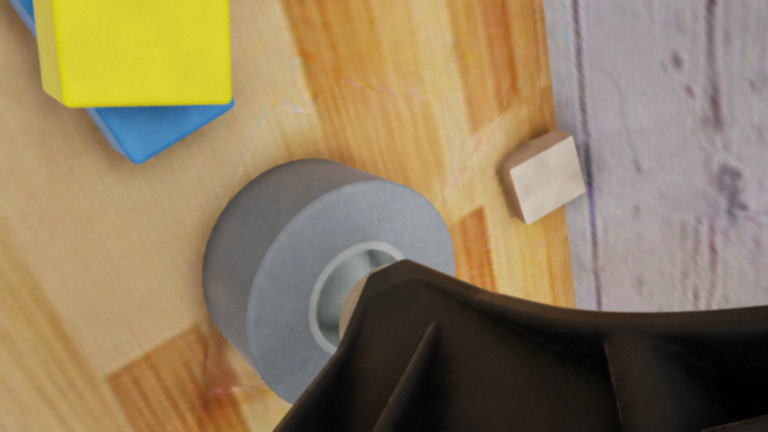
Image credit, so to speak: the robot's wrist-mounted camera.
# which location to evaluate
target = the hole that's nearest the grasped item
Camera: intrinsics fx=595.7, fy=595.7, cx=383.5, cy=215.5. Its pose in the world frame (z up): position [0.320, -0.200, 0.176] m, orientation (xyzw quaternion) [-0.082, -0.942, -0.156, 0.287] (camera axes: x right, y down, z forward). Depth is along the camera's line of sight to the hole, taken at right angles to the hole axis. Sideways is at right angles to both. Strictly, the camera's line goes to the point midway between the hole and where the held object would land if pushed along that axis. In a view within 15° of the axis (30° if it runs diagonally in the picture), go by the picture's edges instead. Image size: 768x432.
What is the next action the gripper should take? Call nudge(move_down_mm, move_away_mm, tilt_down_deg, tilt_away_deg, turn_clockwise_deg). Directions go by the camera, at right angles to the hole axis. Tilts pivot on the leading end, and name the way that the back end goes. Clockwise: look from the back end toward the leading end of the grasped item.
nudge(0.0, 6.3, 1, 9, 0)
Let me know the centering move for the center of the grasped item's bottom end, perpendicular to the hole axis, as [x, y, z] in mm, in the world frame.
[-4.3, 4.6, 0.0]
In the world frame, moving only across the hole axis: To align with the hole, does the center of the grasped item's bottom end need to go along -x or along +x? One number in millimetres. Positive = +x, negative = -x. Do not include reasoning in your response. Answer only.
-4.3
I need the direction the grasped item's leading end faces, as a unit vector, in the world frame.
[-0.09, 0.12, -0.99]
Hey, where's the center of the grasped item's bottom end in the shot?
(390, 318)
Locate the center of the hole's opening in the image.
(363, 300)
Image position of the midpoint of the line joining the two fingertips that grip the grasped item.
(424, 306)
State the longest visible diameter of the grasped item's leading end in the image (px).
115 px
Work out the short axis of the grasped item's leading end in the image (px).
94 px
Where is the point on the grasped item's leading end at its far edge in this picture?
(428, 343)
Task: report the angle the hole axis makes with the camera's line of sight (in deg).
40°
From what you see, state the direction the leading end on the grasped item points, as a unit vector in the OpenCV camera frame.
[-0.48, -0.15, 0.87]
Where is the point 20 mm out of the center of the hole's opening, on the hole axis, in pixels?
(402, 326)
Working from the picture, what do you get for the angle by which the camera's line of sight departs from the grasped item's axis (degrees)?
35°
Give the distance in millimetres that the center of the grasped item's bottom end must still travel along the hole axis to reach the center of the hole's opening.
21.0 mm
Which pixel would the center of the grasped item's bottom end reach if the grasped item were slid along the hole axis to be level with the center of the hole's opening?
(350, 291)
